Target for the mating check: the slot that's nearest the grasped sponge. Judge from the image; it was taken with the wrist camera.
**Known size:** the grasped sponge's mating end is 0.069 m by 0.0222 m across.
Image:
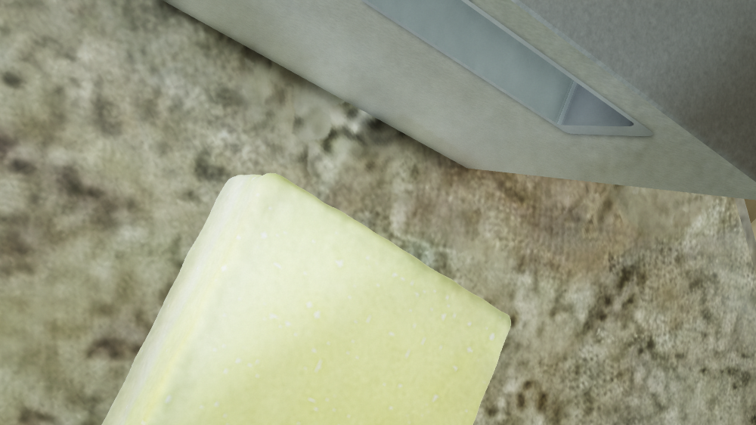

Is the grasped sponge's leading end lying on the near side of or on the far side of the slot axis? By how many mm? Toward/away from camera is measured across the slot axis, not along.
far side, 19 mm
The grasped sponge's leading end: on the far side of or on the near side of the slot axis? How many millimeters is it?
far side, 19 mm
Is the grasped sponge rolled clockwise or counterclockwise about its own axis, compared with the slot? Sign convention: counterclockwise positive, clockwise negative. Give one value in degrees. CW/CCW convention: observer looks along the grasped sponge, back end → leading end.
0
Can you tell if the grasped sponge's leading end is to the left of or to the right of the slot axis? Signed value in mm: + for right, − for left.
-4
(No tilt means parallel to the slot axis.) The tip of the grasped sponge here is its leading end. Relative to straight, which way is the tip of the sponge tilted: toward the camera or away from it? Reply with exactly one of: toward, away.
away
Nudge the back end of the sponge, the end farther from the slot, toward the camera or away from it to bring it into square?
Away from it
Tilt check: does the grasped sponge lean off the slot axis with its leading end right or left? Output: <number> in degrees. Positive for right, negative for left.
2
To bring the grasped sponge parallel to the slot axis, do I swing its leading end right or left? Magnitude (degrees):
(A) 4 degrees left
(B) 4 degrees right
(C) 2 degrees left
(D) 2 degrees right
C
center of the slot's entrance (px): (482, 48)
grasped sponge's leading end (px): (380, 245)
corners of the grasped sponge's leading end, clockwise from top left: (229, 170), (273, 167), (519, 314), (458, 302)
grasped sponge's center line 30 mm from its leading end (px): (322, 376)
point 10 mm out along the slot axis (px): (463, 95)
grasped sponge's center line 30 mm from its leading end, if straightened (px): (327, 377)
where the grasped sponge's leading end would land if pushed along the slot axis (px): (452, 69)
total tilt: 8 degrees
